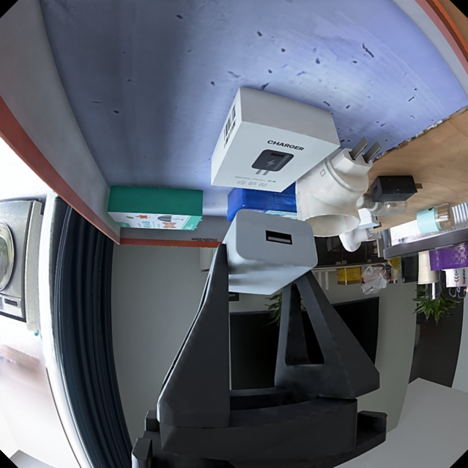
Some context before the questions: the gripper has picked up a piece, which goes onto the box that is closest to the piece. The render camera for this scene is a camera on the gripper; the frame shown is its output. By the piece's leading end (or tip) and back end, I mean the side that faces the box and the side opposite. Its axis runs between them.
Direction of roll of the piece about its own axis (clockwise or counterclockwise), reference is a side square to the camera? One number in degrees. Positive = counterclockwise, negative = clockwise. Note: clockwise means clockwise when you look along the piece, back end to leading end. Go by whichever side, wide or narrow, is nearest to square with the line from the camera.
-22
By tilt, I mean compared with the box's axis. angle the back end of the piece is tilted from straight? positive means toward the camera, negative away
+20°
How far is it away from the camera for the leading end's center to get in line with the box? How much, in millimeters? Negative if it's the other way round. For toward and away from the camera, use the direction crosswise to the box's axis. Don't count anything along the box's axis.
-0.2
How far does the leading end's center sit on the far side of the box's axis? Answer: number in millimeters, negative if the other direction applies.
0.2
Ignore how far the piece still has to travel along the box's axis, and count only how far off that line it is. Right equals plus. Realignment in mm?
7.5 mm
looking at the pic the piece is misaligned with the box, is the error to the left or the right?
to the left
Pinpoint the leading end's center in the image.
(258, 238)
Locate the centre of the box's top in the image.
(267, 166)
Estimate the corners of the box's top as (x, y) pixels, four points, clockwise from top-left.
(241, 120), (341, 145), (281, 192), (210, 185)
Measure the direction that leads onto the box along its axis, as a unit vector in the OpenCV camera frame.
[-0.02, -0.98, 0.19]
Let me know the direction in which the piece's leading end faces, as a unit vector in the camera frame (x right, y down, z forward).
[0.02, -0.86, 0.51]
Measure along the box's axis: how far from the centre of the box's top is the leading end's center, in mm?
43.7 mm
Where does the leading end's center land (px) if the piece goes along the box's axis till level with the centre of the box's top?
(255, 167)
